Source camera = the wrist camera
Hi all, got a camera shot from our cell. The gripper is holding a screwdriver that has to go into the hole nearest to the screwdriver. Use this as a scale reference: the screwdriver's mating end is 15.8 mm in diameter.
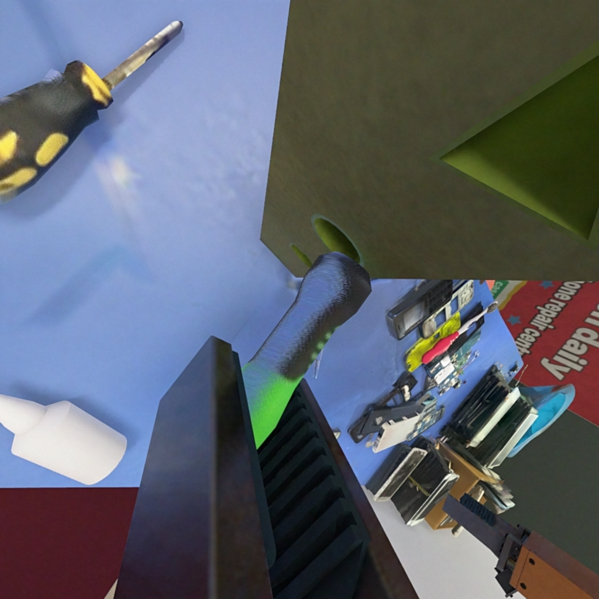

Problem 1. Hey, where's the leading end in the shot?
(351, 264)

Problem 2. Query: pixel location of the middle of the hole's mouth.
(336, 242)

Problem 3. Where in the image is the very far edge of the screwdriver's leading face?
(345, 267)

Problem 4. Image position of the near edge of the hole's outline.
(343, 233)

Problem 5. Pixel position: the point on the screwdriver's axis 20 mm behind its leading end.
(305, 329)

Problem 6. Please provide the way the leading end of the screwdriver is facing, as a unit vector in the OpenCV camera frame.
[0.58, -0.81, -0.01]

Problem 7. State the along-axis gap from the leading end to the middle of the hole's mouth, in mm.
3.8

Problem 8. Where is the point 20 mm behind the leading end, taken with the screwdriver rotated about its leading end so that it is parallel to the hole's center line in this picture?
(294, 320)

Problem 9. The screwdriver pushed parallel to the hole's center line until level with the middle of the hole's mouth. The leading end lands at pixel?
(361, 254)

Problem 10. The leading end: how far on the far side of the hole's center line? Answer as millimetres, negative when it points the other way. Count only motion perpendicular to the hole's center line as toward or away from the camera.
-7.7

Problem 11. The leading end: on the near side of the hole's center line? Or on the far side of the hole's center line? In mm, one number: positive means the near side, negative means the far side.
7.7

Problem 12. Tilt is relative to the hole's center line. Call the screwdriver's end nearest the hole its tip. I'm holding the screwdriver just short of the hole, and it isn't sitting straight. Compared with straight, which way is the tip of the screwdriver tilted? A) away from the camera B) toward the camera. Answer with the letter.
B

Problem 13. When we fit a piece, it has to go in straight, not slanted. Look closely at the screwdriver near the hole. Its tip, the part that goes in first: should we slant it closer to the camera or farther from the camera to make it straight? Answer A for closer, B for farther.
B

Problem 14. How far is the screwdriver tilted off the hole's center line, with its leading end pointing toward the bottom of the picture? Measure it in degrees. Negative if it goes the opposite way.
-10

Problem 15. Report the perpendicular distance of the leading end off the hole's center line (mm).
10.3

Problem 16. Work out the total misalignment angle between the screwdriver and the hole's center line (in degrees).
11
